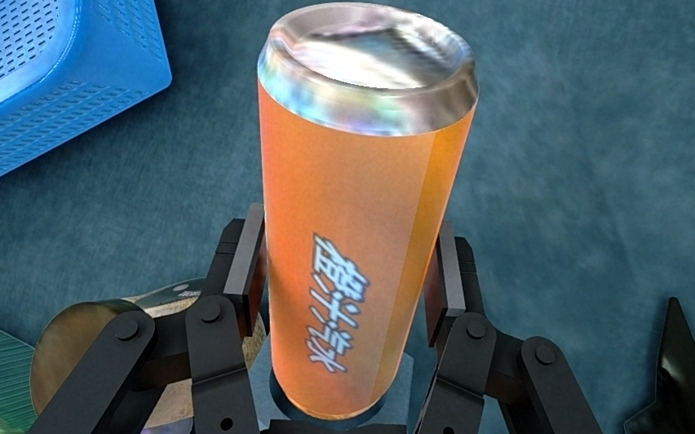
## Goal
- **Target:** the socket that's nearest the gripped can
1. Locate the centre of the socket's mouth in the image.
[331, 376]
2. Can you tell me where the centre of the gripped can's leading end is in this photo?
[335, 360]
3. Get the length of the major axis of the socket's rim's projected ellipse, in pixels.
121 px
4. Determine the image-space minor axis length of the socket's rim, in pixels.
98 px
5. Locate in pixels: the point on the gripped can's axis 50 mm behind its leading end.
[343, 293]
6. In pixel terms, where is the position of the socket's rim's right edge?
[390, 381]
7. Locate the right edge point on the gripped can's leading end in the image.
[391, 365]
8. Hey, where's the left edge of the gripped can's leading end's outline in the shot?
[278, 356]
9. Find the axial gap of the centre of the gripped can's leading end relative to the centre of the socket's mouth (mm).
13.5 mm
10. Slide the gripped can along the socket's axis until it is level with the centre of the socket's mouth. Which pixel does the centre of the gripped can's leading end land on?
[333, 383]
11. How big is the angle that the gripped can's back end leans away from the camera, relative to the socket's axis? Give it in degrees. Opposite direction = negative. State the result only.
-16.4
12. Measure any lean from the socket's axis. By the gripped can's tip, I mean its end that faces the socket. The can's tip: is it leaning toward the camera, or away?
away
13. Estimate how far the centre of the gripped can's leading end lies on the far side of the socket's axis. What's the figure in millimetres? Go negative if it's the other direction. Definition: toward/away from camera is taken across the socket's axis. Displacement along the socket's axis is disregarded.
-3.7
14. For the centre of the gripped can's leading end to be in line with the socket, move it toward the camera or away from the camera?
away
